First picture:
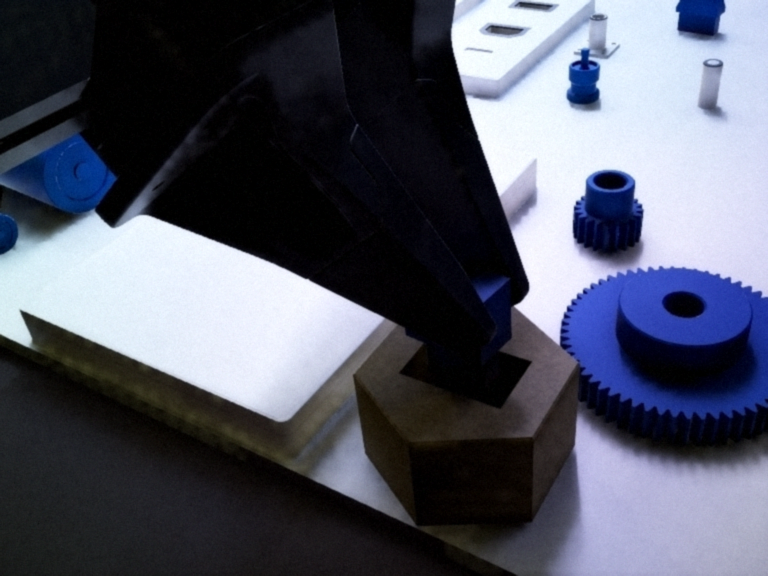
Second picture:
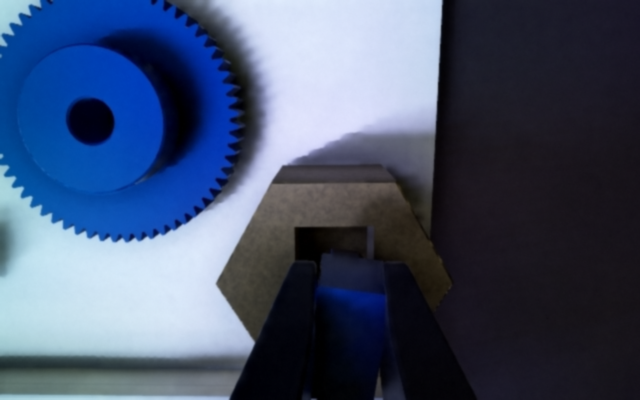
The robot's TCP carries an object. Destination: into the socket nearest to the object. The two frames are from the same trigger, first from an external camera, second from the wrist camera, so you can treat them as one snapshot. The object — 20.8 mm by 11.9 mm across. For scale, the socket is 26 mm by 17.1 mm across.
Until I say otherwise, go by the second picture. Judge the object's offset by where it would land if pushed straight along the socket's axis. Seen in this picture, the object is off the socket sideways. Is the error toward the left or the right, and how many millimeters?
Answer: Toward the right, 2.2 mm
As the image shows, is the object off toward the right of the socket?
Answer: Yes
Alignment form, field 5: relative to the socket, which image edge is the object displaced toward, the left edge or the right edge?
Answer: Right edge
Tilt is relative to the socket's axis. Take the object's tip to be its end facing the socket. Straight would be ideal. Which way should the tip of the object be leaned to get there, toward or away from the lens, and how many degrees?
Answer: Away from the lens, 2°
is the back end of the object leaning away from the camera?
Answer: yes
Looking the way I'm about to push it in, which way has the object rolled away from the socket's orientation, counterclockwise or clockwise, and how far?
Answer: Clockwise, 8°.
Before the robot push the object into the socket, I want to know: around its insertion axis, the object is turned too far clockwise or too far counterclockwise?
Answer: Too far clockwise
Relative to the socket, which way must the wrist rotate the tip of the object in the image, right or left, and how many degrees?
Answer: Left, 2 degrees
